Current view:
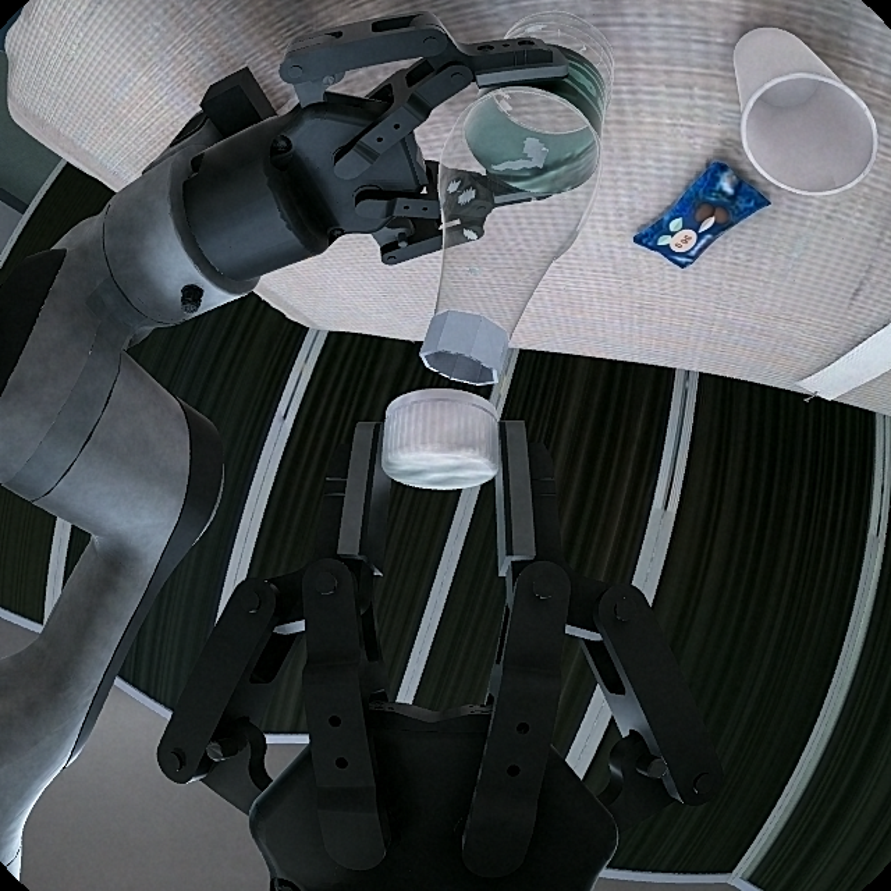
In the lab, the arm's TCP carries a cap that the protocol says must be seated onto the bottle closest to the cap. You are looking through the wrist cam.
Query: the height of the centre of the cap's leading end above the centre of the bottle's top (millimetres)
18
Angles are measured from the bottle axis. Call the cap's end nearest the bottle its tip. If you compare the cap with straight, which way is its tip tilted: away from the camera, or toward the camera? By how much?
Away from the camera, 15 degrees
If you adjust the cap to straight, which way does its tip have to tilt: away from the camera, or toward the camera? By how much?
Toward the camera, 15 degrees
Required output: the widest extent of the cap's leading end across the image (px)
111
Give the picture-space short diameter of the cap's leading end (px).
51
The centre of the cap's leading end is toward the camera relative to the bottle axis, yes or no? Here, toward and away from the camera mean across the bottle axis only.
yes
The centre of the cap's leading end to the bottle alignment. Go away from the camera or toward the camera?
away
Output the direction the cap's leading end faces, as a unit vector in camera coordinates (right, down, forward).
[0.02, -0.92, 0.39]
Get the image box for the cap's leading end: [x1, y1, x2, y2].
[386, 387, 497, 439]
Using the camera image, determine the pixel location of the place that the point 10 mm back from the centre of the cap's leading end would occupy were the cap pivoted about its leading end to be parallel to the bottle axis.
(431, 450)
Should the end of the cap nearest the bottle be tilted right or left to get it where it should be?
right
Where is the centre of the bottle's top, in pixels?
(459, 368)
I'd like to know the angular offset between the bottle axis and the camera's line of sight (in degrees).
70
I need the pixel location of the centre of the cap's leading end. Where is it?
(441, 416)
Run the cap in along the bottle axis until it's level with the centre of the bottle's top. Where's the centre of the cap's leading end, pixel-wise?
(459, 359)
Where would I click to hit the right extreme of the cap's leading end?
(495, 421)
